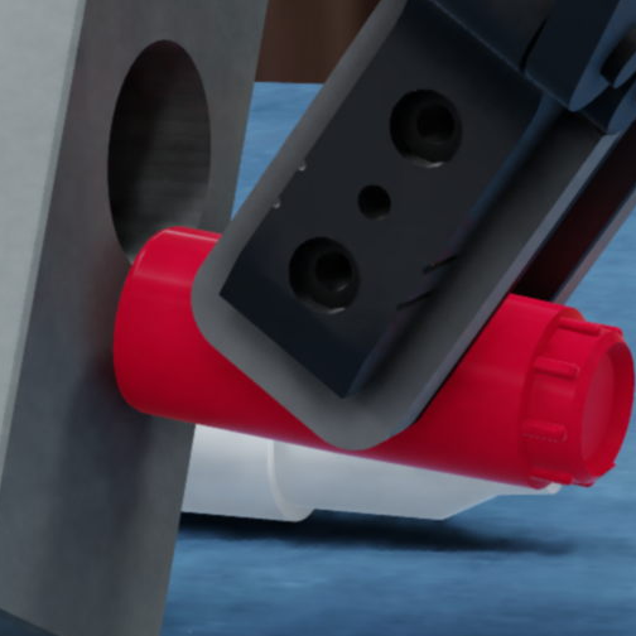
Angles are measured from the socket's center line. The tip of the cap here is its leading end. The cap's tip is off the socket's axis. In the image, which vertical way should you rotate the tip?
Down

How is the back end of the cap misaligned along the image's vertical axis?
Tilted down

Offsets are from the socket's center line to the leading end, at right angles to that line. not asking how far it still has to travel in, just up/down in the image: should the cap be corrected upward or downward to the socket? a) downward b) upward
b

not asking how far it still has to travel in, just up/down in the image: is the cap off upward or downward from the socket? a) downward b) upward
a

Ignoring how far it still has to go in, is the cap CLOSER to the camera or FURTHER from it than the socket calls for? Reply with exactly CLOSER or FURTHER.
CLOSER
